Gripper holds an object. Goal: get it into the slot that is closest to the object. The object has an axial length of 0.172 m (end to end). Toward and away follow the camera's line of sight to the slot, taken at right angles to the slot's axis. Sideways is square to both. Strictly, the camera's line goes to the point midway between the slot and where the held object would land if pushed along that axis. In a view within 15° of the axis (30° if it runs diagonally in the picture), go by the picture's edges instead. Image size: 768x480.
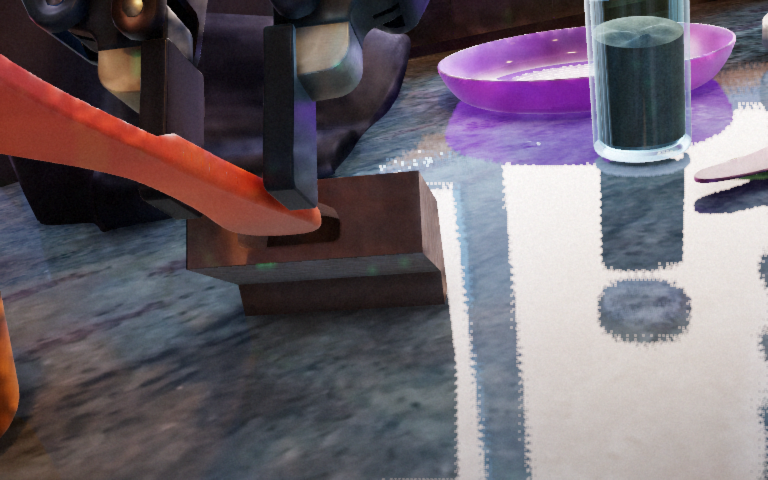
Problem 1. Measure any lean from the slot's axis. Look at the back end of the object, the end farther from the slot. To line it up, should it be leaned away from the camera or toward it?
Away
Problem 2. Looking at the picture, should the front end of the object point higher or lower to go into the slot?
lower
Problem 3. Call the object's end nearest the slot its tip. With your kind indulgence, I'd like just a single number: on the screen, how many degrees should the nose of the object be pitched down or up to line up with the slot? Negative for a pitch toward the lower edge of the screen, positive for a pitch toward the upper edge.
-2°
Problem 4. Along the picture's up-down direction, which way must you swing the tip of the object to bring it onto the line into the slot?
Downward
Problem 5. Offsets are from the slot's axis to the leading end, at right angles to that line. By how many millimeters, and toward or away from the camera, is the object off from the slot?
0.7 mm toward the camera.
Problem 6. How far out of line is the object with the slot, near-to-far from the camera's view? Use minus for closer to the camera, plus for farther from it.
-0.7 mm
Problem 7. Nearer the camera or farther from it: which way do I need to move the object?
Farther from it.
